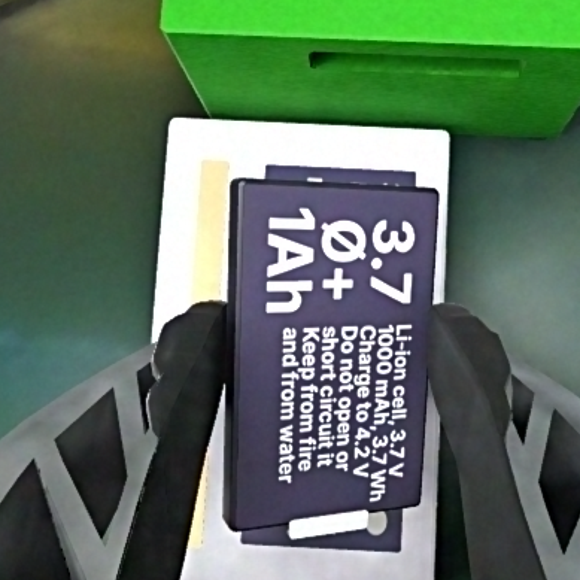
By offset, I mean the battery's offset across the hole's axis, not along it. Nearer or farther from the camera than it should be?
nearer
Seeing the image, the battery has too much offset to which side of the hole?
The left
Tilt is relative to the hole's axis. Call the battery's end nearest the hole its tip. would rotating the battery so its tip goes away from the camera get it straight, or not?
yes
